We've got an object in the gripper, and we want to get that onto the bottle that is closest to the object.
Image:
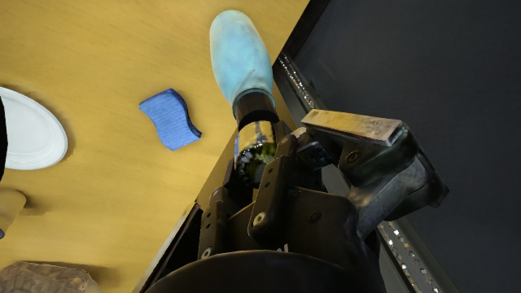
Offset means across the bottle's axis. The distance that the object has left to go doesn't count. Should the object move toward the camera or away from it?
toward
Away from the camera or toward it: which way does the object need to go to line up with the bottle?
toward
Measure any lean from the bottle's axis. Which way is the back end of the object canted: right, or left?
It's canted left.
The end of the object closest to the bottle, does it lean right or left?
It leans right.
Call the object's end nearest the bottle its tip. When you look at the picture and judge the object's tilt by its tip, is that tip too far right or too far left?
The tip is too far right.
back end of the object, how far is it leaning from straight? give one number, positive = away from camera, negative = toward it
-7°
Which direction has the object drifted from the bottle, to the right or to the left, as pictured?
It has drifted to the left.
